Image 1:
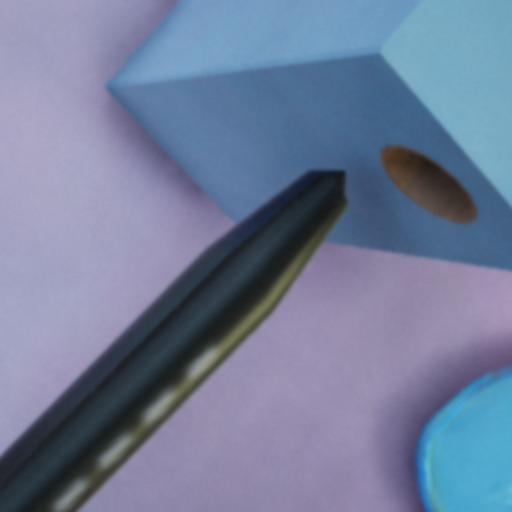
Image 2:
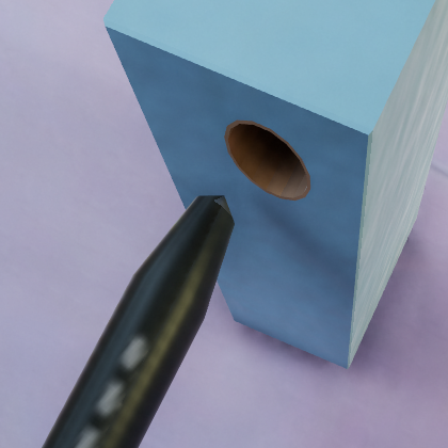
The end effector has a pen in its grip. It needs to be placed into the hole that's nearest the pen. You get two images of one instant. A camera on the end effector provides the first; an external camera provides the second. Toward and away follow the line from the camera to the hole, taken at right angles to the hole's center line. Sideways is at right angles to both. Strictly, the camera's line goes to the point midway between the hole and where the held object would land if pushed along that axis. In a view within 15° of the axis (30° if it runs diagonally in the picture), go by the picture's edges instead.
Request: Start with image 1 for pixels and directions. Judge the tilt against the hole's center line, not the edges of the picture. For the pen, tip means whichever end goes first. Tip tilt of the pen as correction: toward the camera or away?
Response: As correction, the tip should be tilted 2° away from the camera.

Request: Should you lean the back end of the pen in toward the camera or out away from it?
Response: toward

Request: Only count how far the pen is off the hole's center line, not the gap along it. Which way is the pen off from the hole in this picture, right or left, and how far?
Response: Left, 7.7 mm

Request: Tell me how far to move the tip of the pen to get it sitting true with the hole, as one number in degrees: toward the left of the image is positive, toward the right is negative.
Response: 3°

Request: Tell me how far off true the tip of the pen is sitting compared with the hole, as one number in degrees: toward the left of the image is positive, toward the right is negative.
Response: -3°

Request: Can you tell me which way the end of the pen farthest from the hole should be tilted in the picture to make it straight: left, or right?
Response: Right

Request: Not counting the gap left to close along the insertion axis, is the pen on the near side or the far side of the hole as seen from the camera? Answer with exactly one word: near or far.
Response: far

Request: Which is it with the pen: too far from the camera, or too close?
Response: Too far from the camera, 2.5 mm.
